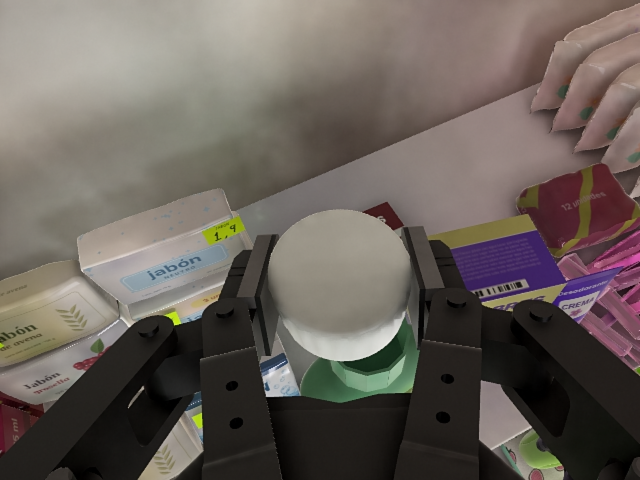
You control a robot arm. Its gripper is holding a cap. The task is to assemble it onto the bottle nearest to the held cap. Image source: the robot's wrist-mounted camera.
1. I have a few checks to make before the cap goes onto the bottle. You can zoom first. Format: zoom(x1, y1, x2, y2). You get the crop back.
zoom(230, 220, 450, 440)
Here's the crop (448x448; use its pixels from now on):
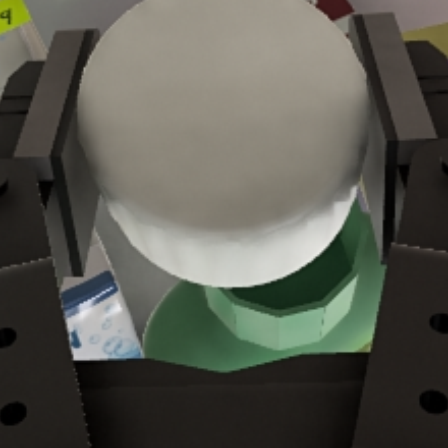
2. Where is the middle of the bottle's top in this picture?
(279, 230)
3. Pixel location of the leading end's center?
(230, 167)
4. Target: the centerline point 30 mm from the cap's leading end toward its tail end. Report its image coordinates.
(223, 107)
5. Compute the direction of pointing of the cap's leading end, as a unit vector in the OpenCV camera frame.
[0.08, 0.41, 0.91]
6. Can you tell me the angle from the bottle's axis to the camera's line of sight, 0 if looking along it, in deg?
20°
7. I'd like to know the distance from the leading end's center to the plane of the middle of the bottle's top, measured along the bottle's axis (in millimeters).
43.5 mm
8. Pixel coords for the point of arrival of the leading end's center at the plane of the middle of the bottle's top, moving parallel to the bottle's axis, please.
(238, 249)
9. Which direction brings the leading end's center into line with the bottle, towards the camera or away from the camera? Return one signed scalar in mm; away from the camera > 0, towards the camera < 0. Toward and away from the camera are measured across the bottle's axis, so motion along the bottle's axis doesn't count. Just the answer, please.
4.1
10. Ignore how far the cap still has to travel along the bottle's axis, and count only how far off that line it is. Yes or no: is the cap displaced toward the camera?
Yes
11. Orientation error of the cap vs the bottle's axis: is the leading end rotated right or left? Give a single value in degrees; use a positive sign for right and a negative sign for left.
0
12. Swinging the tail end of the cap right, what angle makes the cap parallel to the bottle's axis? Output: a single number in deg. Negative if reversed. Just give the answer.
0
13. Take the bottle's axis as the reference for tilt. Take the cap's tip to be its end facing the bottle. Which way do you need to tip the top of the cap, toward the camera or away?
away
